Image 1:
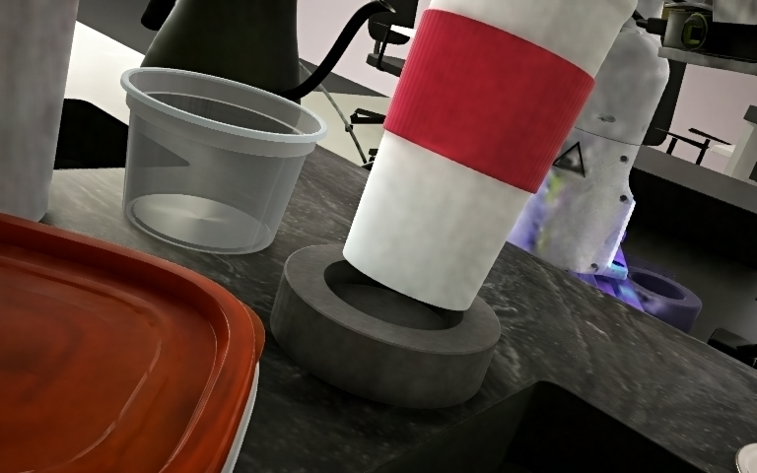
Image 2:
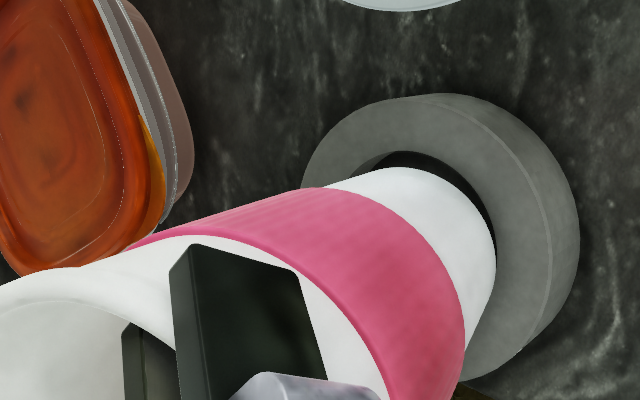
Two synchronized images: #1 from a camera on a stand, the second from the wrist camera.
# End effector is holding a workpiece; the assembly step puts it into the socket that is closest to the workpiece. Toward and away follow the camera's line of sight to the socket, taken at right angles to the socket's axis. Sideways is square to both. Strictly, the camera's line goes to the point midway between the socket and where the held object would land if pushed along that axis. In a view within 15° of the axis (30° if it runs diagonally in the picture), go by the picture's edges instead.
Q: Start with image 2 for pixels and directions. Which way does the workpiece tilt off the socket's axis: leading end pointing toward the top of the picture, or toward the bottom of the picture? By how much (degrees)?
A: Up, 7°
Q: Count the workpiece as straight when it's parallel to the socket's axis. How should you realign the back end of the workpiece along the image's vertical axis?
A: Tilt it up
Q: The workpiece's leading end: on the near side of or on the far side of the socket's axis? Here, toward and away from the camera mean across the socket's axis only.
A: Near side
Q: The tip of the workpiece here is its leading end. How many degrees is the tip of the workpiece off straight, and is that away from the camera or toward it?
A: 9°, away from the camera
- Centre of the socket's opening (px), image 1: (394, 292)
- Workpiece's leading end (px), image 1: (405, 279)
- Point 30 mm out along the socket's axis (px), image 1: (412, 237)
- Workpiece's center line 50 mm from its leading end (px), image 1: (447, 186)
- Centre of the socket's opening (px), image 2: (408, 244)
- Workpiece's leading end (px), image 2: (404, 256)
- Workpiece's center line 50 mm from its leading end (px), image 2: (350, 303)
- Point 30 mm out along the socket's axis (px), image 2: (364, 264)
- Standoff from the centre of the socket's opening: 0.75 cm
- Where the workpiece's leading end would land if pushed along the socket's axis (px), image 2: (415, 251)
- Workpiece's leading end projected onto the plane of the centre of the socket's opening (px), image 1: (401, 293)
